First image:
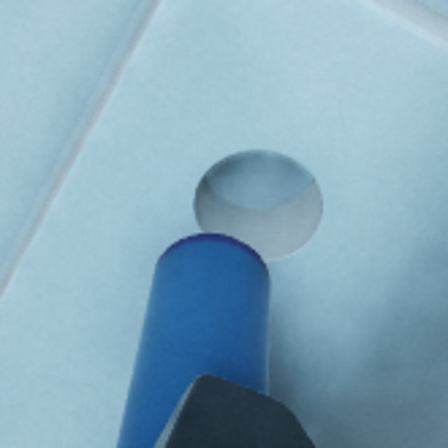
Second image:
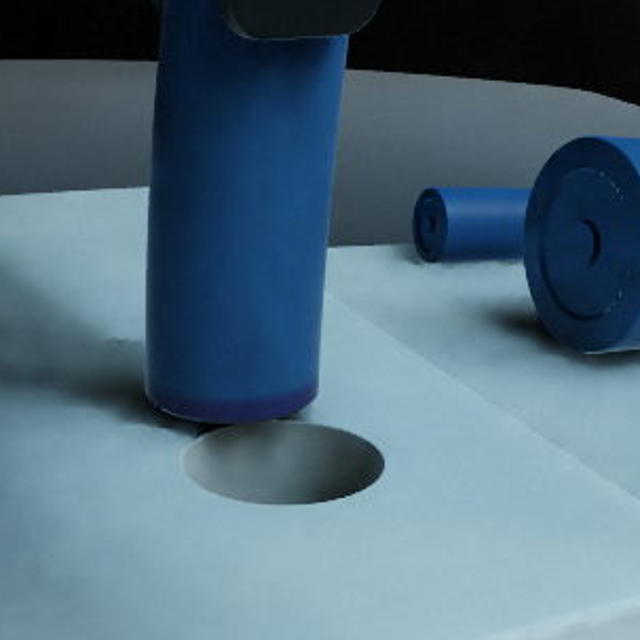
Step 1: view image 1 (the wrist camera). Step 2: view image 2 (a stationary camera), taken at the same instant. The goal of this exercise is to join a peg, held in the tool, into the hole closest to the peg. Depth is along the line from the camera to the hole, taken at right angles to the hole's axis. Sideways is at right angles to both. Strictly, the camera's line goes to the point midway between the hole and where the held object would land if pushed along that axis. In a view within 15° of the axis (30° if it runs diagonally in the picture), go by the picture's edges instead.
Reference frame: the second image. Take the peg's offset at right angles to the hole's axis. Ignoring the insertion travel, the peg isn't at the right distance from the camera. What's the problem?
It's too far from the camera.

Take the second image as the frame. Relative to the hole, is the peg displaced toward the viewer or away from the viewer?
Away from the viewer

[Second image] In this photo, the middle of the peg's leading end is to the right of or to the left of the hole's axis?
left
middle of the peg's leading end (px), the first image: (211, 280)
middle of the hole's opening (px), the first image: (257, 208)
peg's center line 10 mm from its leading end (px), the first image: (206, 326)
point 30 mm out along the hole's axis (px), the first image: (252, 355)
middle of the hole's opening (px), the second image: (283, 458)
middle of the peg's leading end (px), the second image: (231, 393)
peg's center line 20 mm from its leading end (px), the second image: (241, 170)
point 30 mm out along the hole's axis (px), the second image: (307, 82)
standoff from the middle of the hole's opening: 1 mm
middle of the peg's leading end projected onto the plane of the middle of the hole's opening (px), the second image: (231, 405)
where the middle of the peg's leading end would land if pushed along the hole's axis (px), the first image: (212, 275)
